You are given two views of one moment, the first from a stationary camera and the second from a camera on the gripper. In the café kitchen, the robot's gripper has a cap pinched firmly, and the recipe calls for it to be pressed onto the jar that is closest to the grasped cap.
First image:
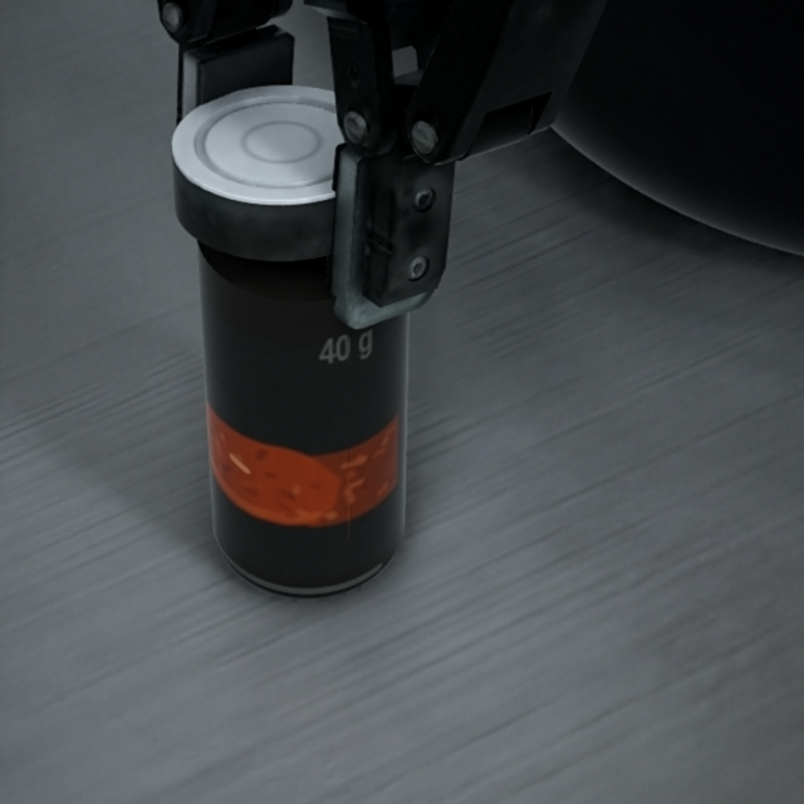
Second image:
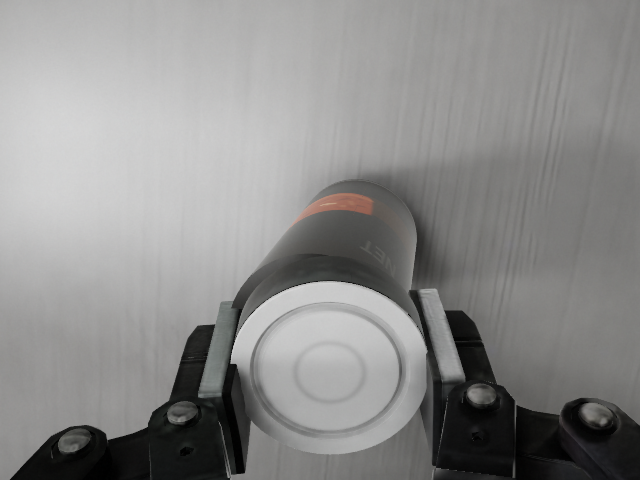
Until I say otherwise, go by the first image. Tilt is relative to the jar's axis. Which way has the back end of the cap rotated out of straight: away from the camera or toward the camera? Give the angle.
Away from the camera, 10°
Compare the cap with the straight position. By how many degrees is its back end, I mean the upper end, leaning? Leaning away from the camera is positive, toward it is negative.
+10°
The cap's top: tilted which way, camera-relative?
Away from the camera.
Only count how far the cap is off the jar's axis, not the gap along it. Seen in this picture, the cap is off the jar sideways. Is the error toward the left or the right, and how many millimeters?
Toward the left, 3.7 mm
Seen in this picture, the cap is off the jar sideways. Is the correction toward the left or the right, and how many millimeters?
Toward the right, 3.7 mm
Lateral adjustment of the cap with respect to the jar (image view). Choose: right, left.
Right
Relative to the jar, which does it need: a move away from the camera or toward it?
toward
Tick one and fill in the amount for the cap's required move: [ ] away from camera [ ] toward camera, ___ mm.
Toward camera, 2.5 mm
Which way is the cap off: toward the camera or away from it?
Away from the camera, 2.5 mm.
